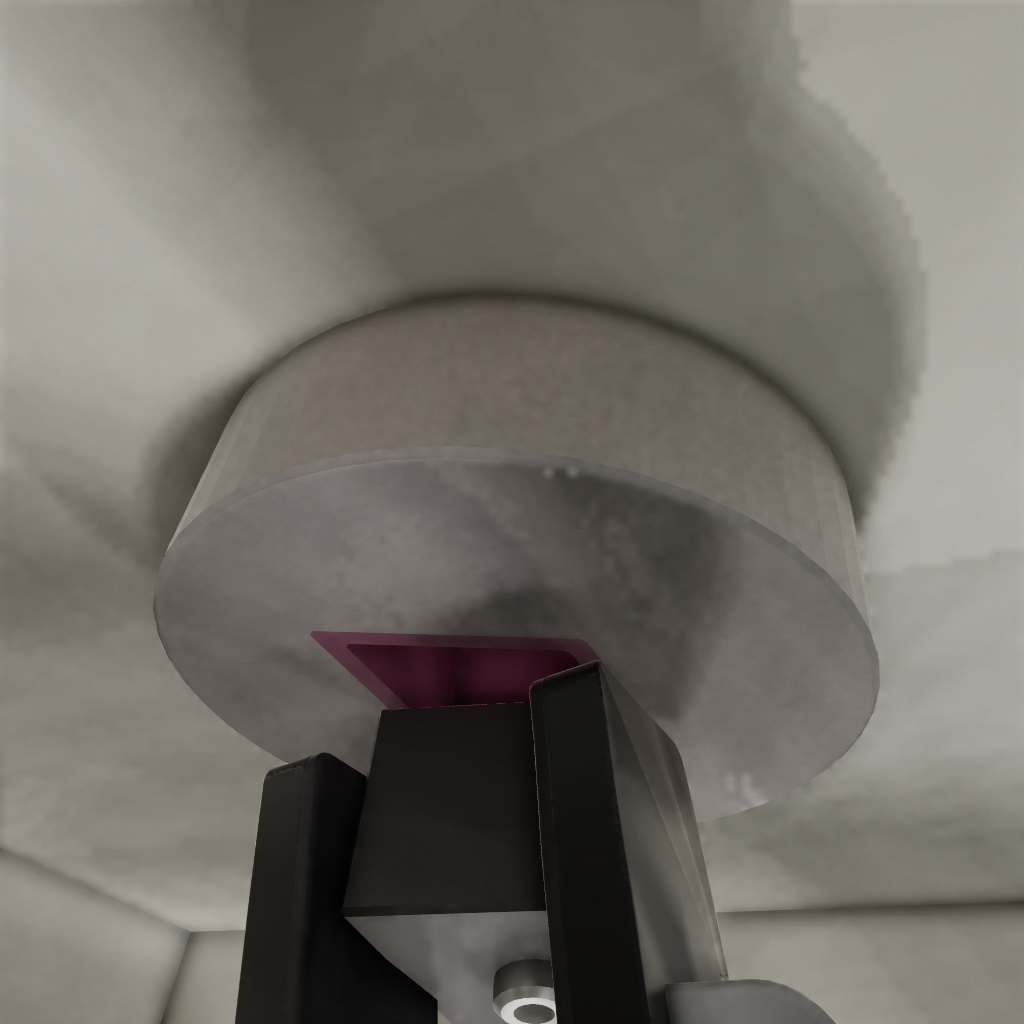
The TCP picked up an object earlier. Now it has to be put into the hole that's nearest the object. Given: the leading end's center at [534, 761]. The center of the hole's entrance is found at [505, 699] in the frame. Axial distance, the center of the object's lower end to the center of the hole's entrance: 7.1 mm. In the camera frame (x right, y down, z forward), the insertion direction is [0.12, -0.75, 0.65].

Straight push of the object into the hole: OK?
Not yet. Swing the object's back end 4° to the left and 14° away from the viewer, pivoting on its leading end. Move the object 4.5 mm to the left and 1.2 mm toward the viewer. Then push it straight in.
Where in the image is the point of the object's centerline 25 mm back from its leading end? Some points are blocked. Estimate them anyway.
[532, 971]
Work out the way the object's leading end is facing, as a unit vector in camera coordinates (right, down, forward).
[0.03, -0.58, 0.81]
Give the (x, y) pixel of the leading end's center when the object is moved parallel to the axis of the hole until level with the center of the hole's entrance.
[540, 708]
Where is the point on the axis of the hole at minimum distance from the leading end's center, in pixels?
[497, 752]
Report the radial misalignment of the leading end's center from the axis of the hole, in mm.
4.6 mm
